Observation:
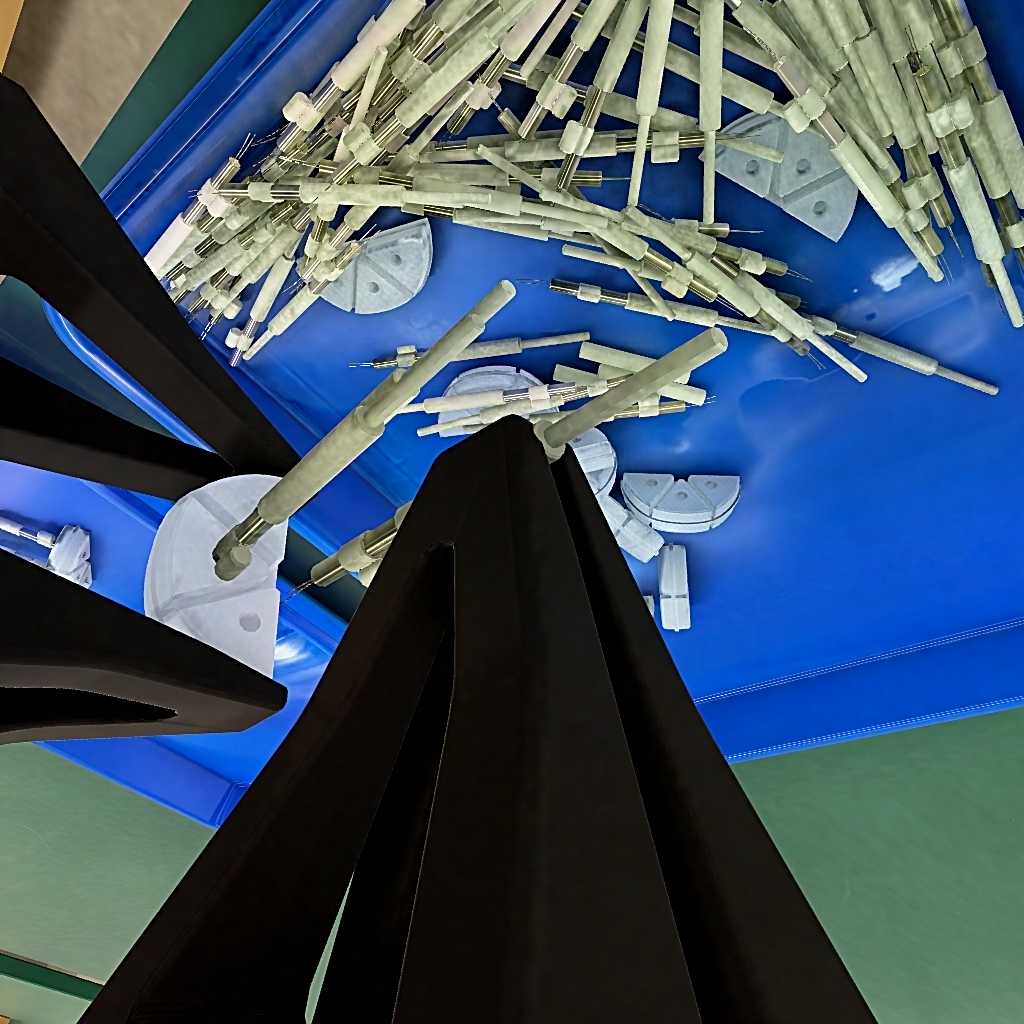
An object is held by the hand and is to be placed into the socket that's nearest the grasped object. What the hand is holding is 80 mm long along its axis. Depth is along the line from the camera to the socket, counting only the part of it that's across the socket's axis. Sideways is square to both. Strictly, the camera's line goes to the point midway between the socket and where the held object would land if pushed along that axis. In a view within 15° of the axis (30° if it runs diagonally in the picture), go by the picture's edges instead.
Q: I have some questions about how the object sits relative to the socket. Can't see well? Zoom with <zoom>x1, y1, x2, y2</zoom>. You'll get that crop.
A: <zoom>210, 460, 410, 660</zoom>
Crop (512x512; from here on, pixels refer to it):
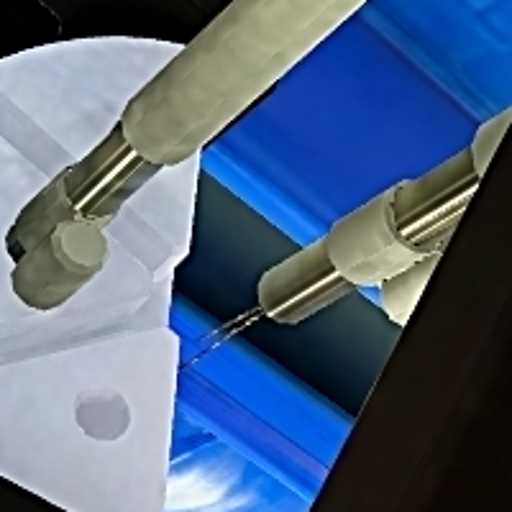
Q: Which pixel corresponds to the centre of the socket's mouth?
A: (99, 414)
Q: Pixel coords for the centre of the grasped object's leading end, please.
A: (188, 354)
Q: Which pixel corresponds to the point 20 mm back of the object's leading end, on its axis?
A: (363, 251)
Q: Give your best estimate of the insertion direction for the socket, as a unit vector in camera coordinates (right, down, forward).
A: [-0.67, 0.44, 0.59]
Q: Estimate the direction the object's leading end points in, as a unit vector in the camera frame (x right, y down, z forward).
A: [-0.67, 0.36, 0.65]
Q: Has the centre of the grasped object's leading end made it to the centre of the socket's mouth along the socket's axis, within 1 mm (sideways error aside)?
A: No
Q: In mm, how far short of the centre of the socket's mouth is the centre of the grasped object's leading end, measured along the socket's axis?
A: 7.2 mm
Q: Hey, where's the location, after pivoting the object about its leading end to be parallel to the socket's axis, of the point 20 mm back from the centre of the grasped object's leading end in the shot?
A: (370, 217)
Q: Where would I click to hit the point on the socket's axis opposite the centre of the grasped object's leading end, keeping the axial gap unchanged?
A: (156, 371)
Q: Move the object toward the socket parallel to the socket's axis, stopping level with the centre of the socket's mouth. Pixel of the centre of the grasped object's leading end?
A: (132, 397)
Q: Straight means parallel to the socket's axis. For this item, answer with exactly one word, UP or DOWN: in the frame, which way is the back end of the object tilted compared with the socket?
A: DOWN
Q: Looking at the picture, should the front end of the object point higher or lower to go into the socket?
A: lower
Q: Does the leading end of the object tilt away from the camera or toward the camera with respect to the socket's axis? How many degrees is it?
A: Away, 5.1 degrees
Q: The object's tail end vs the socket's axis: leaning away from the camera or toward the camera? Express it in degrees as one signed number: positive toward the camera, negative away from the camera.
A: 5.1
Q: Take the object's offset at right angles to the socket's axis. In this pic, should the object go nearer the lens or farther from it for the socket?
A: Nearer
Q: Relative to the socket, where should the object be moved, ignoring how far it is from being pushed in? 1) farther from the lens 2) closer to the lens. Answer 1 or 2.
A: 2
